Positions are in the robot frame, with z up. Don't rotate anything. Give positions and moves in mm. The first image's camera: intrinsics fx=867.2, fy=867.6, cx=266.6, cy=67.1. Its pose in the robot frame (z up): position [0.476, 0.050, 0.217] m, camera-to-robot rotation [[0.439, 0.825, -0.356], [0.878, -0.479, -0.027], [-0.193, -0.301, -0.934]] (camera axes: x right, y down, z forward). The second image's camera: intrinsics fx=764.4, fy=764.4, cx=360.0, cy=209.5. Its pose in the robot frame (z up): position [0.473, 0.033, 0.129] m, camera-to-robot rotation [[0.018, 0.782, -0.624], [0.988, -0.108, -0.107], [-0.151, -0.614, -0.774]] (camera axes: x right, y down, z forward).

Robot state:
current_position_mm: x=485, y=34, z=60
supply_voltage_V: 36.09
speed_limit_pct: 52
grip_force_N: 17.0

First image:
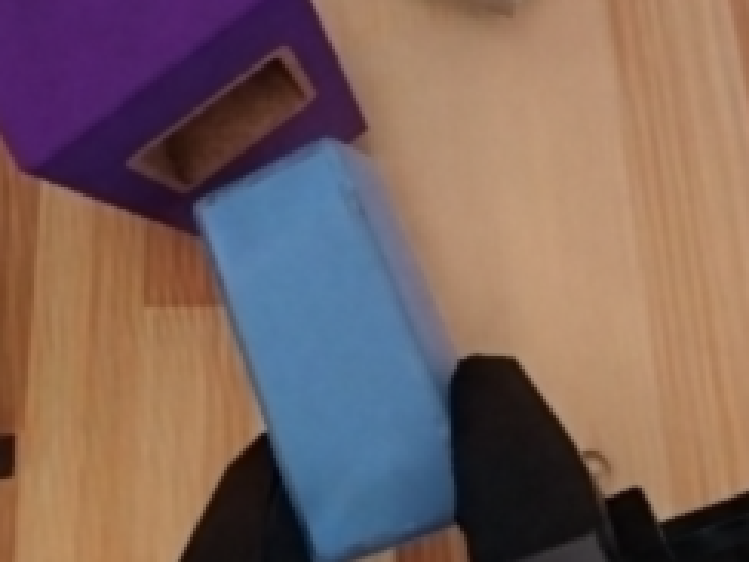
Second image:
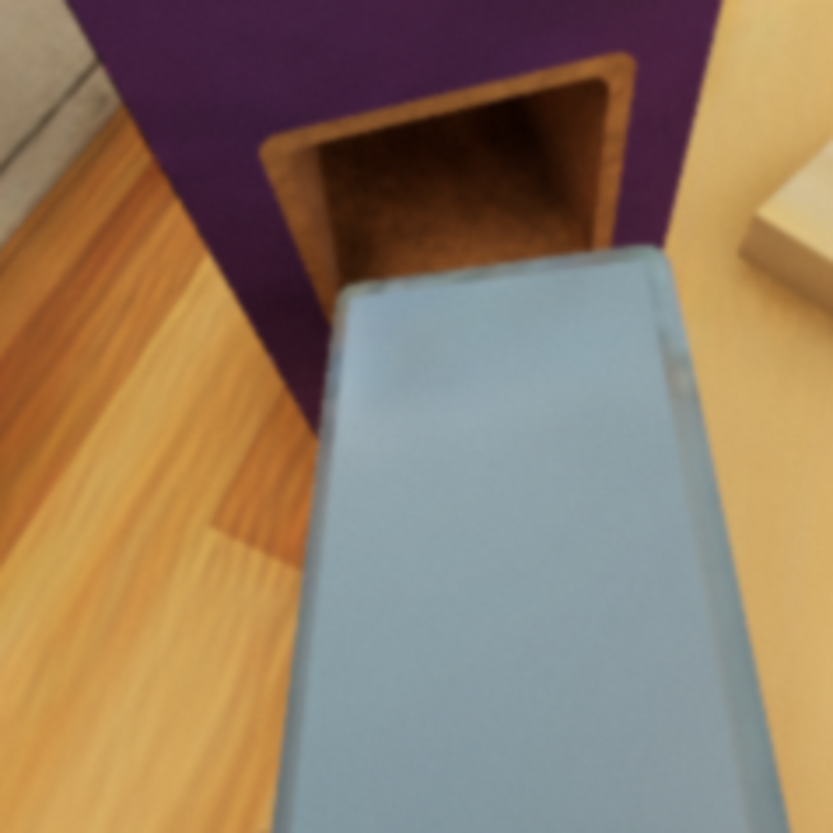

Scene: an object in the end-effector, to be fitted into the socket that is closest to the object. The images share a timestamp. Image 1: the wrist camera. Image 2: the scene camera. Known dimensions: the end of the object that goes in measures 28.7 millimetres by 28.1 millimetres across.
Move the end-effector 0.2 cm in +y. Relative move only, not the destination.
x=0, y=2, z=0
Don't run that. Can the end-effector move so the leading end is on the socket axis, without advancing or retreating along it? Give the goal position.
x=485, y=31, z=64
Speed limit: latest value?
52%
